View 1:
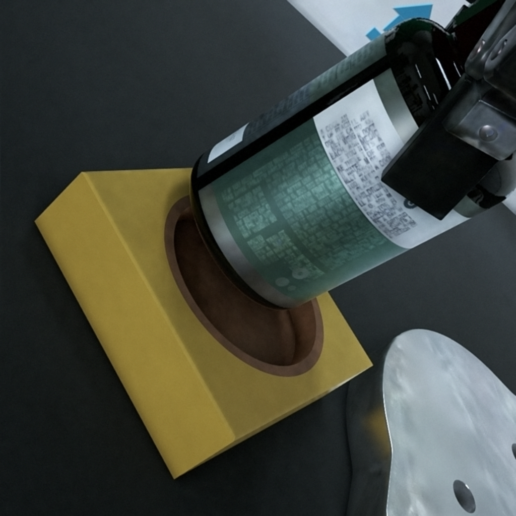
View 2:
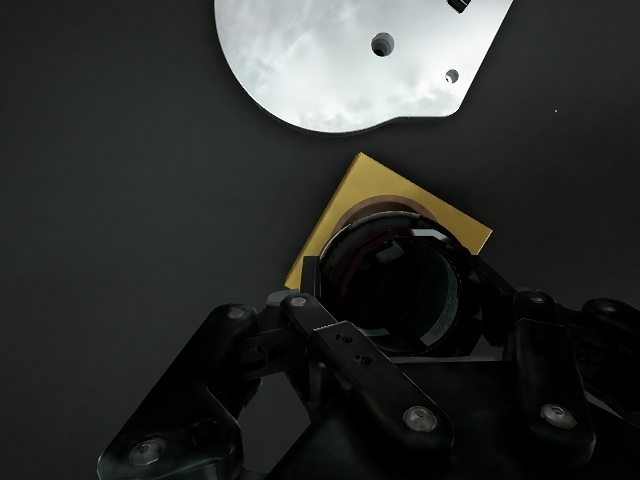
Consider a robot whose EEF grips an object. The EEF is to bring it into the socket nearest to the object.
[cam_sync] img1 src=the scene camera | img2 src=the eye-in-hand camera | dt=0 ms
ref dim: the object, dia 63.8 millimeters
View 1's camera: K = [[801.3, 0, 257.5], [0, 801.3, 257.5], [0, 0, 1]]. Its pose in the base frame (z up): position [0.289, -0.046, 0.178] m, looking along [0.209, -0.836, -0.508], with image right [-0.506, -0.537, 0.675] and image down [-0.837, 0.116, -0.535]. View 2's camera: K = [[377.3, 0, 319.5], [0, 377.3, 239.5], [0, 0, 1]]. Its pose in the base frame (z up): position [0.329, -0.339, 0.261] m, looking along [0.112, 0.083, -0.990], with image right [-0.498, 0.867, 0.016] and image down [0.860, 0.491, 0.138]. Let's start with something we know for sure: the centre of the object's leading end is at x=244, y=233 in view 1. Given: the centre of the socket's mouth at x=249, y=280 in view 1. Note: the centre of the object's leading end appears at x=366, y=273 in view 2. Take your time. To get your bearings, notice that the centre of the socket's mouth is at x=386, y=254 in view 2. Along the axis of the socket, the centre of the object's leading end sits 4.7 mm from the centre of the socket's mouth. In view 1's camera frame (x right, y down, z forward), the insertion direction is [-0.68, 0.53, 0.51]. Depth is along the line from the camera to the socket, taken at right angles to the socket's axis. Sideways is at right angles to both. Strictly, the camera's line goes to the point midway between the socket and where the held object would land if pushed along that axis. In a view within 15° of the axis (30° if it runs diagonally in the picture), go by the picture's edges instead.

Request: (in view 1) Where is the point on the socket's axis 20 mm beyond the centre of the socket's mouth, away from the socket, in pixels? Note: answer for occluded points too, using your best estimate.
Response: x=288, y=250
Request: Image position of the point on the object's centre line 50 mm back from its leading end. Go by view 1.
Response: x=359, y=166
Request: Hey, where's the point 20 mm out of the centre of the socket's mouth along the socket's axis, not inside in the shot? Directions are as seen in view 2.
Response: x=393, y=261
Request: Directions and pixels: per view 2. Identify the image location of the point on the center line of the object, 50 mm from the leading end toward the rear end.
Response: x=380, y=282
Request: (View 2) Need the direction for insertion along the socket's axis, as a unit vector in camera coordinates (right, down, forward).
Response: [-0.02, -0.14, 0.99]
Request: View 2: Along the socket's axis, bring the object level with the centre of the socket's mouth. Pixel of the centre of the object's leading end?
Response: x=365, y=272
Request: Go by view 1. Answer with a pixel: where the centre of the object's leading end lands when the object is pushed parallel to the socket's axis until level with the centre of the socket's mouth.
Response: x=235, y=241
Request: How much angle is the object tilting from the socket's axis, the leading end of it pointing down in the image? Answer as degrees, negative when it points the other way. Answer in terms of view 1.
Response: -8.0
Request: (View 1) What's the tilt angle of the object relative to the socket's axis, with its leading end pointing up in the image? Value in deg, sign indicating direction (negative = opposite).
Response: +8.0
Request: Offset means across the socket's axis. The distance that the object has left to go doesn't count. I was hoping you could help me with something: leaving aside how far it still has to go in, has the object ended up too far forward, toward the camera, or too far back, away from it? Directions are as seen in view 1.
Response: back
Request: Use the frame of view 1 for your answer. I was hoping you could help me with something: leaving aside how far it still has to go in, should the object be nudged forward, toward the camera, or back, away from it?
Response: forward
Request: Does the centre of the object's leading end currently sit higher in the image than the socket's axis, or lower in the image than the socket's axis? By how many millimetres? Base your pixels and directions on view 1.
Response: higher, 14.1 mm
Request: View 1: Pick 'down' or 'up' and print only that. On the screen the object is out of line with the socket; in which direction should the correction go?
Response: down
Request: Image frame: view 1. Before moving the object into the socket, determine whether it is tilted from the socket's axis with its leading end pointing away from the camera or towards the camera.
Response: towards
